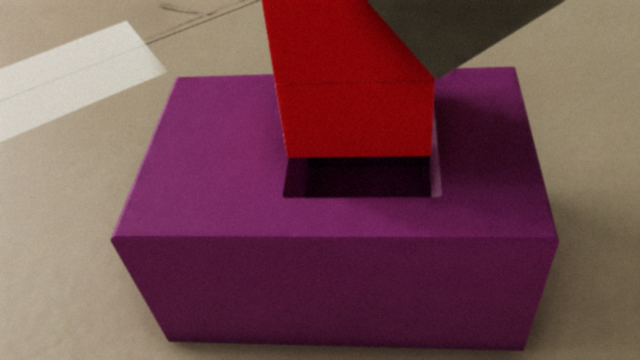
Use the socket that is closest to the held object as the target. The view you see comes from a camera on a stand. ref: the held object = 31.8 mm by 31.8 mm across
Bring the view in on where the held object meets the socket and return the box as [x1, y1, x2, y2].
[210, 0, 570, 360]
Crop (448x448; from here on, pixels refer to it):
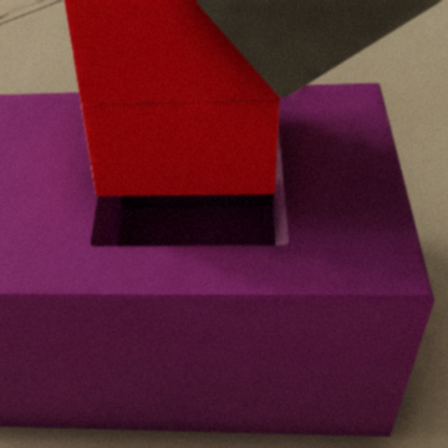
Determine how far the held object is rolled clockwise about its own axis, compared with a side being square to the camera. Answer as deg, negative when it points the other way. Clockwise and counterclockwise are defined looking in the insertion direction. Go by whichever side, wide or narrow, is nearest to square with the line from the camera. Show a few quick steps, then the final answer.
Across its lower end, its midline runs from (106, 145) to (271, 141)
Square to the camera, that would run from (105, 148) to (270, 138)
So it's rolled about 4° clockwise
So: 4
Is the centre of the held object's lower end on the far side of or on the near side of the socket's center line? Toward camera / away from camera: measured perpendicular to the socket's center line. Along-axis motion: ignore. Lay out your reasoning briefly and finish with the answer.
Lower end at (187, 143), socket at (190, 177)
Gap along the axis ≈ 4.8 mm
Pushed straight in, it lands at (188, 162)
Its miss has a component of 15.9 px to the far side
Scale that way ≈ 3.45 px/mm
Offset = 15.9 / 3.45 = 4.6 mm
So: Far side
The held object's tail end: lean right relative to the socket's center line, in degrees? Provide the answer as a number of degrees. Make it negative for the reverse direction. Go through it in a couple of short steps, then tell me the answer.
Lower end at (187, 143)
20 mm back along its center line: (182, 49)
If it were straight, that would be at (182, 54)
The difference has a component of 0.5 px right
At about 5.78 px/mm, that's 0.5 / 5.78 = 0.1 mm
Its tail end leans asin(0.1 / 20) = 0° that way
So: 0
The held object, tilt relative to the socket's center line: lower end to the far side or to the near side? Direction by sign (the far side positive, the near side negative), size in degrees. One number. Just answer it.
-5
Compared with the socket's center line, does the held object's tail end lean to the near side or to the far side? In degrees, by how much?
Far side, 5 degrees
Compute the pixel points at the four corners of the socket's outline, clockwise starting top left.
(109, 122), (277, 118), (289, 245), (89, 246)
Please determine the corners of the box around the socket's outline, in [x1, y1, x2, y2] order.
[89, 118, 289, 246]
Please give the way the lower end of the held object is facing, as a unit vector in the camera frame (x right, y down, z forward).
[0.09, 0.75, 0.66]
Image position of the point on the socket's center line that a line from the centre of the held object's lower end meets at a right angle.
(189, 159)
